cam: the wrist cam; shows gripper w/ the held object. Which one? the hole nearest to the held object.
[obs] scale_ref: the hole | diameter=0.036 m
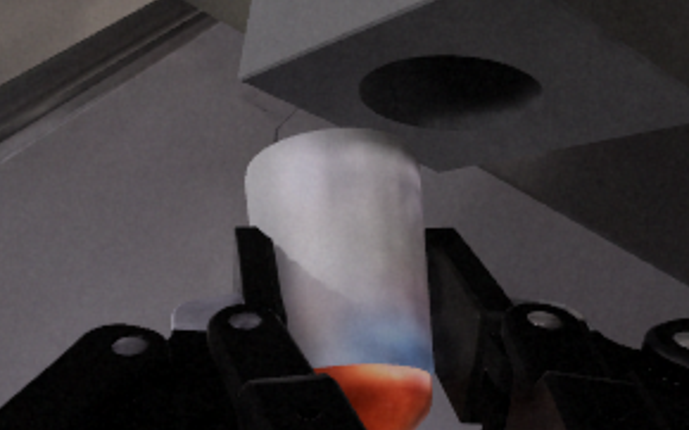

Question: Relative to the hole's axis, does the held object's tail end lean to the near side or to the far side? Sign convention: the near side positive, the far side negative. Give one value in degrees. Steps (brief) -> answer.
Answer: If it were straight, the held object would be seen about 71° from end-on
It's seen about 64° from end-on
Its tail end leans 71 - 64 = 7° to the near side, so its leading end points to the far side
Answer: 7
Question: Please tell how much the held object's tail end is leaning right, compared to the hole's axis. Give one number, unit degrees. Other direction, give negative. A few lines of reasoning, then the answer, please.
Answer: Leading end at (329, 167)
30 mm back along its center line: (342, 305)
If it were straight, that would be at (308, 307)
The difference has a component of 34.1 px right
At about 5.16 px/mm, that's 34.1 / 5.16 = 6.6 mm
Its tail end leans asin(6.6 / 30) = 13° that way, so its leading end points left
Answer: 13
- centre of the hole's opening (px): (447, 96)
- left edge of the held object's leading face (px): (245, 175)
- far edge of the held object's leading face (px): (331, 201)
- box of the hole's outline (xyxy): [358, 55, 543, 130]
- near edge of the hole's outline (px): (459, 55)
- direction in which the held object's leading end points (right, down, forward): [0.00, -0.93, 0.36]
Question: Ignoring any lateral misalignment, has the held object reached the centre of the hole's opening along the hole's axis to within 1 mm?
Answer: no
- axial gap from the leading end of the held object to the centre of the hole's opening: 18.1 mm
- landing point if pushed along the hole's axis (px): (341, 87)
